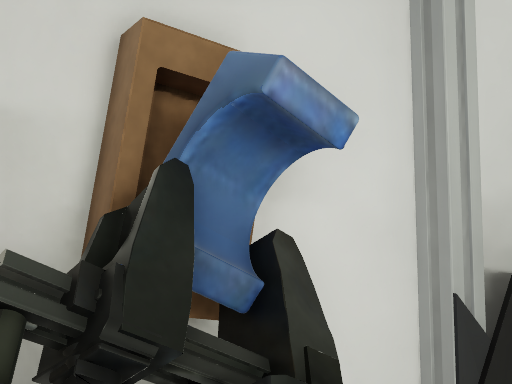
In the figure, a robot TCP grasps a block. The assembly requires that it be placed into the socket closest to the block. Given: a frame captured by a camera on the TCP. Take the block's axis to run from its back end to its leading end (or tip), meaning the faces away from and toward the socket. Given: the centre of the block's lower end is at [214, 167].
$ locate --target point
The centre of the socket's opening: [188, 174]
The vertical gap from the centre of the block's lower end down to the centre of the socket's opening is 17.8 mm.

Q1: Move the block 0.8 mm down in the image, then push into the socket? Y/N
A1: No. Swing the block's back end 16° up in the image and 4° farther from the camera, pivoting on its leading end. Twist it 16° counterclockwise, as seen from its back end. Then make that move, and guide it straight in.
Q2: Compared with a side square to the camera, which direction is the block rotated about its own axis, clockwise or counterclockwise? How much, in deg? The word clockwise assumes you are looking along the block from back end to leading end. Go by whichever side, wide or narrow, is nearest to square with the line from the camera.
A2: Clockwise, 4°
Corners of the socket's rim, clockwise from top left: [157, 65], [244, 92], [216, 278], [123, 266]
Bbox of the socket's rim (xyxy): [123, 65, 244, 278]
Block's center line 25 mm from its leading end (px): [255, 188]
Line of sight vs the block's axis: 27°
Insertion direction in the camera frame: [-0.51, 0.04, 0.86]
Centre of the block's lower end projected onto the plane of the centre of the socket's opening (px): [188, 171]
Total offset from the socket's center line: 0.8 mm
